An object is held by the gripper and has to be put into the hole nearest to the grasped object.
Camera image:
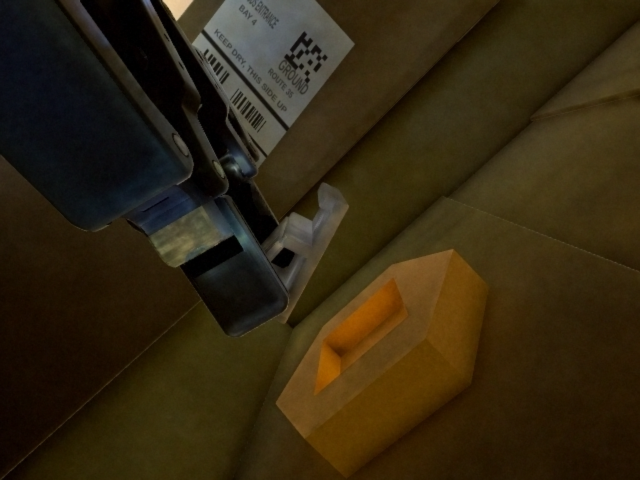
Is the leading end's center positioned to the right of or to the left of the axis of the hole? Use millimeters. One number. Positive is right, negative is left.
+9.7
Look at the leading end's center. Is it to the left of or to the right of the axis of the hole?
Right
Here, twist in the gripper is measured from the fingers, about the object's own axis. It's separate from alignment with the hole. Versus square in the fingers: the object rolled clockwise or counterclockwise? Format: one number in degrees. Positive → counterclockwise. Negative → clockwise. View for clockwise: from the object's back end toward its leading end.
+1
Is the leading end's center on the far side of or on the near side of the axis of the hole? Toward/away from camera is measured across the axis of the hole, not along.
Near side
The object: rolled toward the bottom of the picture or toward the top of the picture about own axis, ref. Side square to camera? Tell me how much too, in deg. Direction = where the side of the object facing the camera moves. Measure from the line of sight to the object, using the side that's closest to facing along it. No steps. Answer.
Down, 13 degrees
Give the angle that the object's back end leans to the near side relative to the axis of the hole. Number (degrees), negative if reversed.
+2
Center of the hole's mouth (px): (358, 329)
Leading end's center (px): (315, 249)
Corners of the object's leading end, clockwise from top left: (340, 190), (350, 205), (284, 325), (291, 279)
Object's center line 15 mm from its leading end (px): (277, 230)
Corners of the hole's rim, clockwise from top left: (322, 340), (393, 277), (408, 315), (313, 396)
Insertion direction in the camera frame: [0.70, 0.71, 0.08]
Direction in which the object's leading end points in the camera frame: [0.88, 0.45, 0.12]
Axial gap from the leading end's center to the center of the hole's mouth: 35.1 mm
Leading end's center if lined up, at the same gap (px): (294, 266)
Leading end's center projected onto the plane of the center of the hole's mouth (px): (384, 318)
